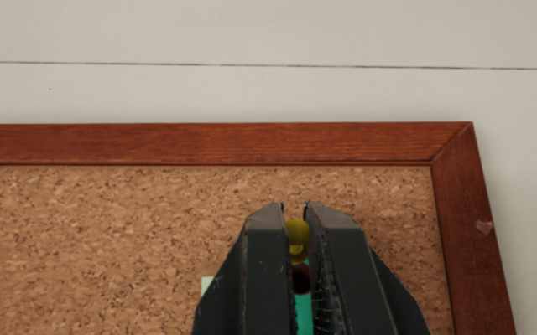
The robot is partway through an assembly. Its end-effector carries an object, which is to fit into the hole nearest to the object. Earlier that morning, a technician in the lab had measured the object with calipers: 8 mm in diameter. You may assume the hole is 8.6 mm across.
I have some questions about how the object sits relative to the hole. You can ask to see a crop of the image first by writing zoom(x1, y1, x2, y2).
zoom(270, 200, 380, 310)
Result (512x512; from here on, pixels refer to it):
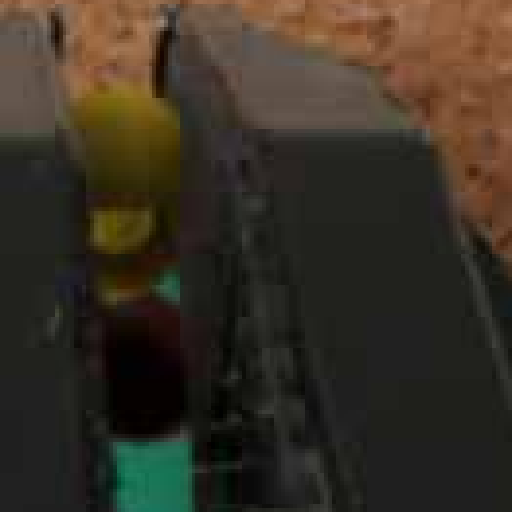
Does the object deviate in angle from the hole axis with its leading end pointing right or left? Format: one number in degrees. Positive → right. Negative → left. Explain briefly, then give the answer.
Leading end at (113, 305)
20 mm back along its center line: (119, 171)
If it were straight, that would be at (117, 233)
The difference has a component of 3.5 px right
At about 18.98 px/mm, that's 3.5 / 18.98 = 0.2 mm
Its rear end leans asin(0.2 / 20) = 1° that way, so its leading end points left
=> -1
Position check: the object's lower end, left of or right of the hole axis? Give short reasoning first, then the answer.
Leading end at (113, 305), hole at (137, 366)
Gap along the axis ≈ 5.1 mm
Pushed straight in, it lands at (113, 321)
Its miss has a component of 23.0 px left
Scale that way ≈ 15.63 px/mm
Offset = 23.0 / 15.63 = 1.5 mm
=> left
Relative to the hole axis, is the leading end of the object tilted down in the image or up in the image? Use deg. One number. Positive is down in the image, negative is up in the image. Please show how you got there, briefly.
Leading end at (113, 305)
20 mm back along its center line: (119, 171)
If it were straight, that would be at (117, 233)
The difference has a component of 63.0 px up in the image
At about 18.74 px/mm, that's 63.0 / 18.74 = 3.4 mm
Its rear end leans asin(3.4 / 20) = 10° that way, so its leading end points down in the image
=> 10
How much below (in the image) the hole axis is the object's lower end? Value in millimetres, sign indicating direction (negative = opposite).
-2.9
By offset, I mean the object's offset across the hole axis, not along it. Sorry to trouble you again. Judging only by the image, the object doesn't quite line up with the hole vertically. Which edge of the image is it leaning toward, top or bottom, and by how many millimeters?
Top, 2.9 mm
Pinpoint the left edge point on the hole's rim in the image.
(69, 367)
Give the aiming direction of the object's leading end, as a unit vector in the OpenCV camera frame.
[0.04, 0.56, 0.83]
